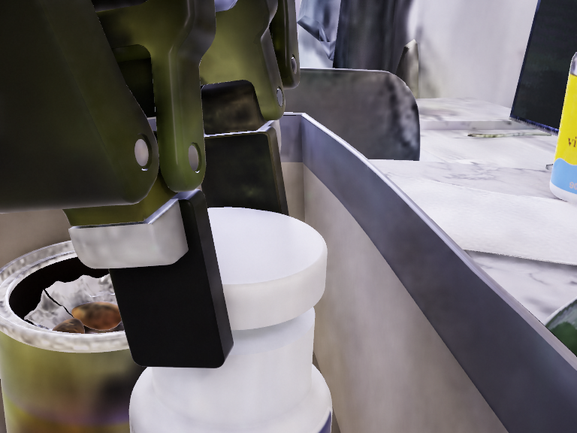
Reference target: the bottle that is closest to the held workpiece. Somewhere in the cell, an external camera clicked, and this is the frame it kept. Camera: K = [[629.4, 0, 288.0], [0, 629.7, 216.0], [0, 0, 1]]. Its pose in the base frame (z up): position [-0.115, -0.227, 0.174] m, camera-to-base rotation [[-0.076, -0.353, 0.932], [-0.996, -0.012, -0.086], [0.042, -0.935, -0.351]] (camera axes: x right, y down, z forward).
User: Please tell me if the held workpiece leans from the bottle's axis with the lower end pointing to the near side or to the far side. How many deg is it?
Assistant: far side, 1.0 degrees
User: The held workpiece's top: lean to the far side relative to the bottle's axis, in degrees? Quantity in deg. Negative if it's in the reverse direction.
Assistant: -1.0
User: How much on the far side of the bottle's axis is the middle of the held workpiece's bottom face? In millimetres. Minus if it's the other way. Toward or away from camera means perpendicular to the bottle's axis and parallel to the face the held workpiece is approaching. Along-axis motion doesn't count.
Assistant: +1.5
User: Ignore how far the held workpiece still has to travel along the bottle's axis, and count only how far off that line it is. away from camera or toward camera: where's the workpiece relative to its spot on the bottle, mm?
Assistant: away from camera, 1.5 mm
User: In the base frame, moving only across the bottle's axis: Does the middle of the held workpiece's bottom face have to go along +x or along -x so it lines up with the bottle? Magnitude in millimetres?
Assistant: -x, 1.5 mm
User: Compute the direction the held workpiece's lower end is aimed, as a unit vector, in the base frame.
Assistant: [0.02, 0.00, -1.00]
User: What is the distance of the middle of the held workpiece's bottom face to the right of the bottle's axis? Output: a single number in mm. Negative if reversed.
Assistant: -0.8
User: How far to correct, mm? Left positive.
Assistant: -0.8 mm
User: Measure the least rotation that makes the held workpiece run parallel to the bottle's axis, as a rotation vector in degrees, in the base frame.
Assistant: [0, 1, 0]
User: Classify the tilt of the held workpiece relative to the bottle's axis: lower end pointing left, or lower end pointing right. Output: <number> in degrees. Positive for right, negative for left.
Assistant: 0.0
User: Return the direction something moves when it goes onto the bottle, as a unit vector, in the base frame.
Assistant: [0.00, 0.00, -1.00]
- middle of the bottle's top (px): [233, 308]
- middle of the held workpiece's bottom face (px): [230, 280]
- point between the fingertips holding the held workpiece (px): [226, 308]
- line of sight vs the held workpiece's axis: 62.6 degrees
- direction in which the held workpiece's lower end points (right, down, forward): [-0.04, 0.93, 0.37]
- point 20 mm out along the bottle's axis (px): [233, 234]
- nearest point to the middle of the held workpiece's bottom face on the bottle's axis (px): [233, 282]
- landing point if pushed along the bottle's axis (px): [229, 306]
